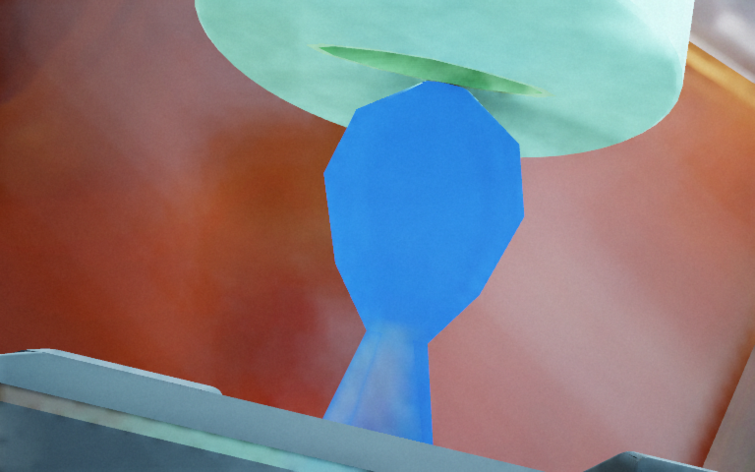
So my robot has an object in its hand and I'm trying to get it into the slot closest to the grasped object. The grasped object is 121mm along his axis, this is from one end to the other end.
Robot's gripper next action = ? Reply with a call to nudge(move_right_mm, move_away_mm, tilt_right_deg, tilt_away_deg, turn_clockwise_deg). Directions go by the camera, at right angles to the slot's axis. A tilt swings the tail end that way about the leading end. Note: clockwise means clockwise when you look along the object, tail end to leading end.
nudge(-3.2, -1.7, 0, -2, 0)
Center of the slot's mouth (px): (430, 69)
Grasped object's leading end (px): (446, 86)
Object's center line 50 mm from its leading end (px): (383, 379)
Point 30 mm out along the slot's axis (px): (394, 240)
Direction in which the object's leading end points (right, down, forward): [0.21, -0.96, 0.19]
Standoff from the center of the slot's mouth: 2 mm
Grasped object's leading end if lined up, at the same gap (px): (428, 78)
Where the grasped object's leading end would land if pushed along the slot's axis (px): (448, 77)
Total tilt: 2.2°
